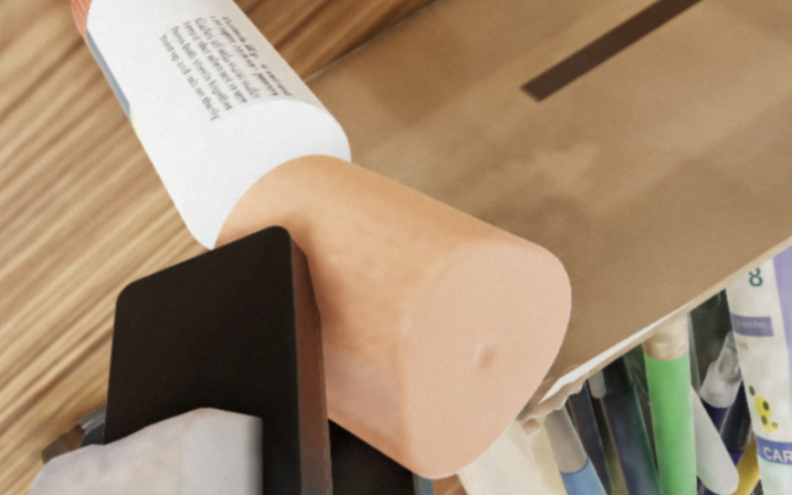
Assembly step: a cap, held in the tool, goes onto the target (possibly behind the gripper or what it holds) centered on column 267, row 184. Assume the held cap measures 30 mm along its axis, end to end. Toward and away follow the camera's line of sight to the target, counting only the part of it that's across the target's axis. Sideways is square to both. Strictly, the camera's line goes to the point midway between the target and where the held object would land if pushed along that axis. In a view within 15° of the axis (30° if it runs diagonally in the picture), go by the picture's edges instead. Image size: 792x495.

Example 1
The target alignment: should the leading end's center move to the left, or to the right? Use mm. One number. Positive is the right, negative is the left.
3
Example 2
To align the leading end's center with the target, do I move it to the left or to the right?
right
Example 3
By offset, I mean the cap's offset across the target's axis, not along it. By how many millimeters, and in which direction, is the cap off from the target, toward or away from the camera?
8 mm toward the camera
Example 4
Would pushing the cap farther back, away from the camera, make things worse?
No
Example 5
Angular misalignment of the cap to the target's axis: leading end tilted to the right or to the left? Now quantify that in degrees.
left, 21°
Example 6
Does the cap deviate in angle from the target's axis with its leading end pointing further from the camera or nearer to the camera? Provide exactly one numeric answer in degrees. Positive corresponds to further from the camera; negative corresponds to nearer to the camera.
2
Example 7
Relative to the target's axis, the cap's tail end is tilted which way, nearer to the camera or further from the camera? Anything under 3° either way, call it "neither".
neither
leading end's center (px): (297, 265)
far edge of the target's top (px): (305, 240)
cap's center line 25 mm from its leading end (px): (450, 338)
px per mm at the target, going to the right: 6.8
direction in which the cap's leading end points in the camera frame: [-0.60, -0.35, 0.72]
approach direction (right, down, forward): [-0.34, -0.61, 0.72]
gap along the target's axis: 27 mm
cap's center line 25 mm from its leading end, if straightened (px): (387, 401)
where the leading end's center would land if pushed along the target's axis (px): (225, 156)
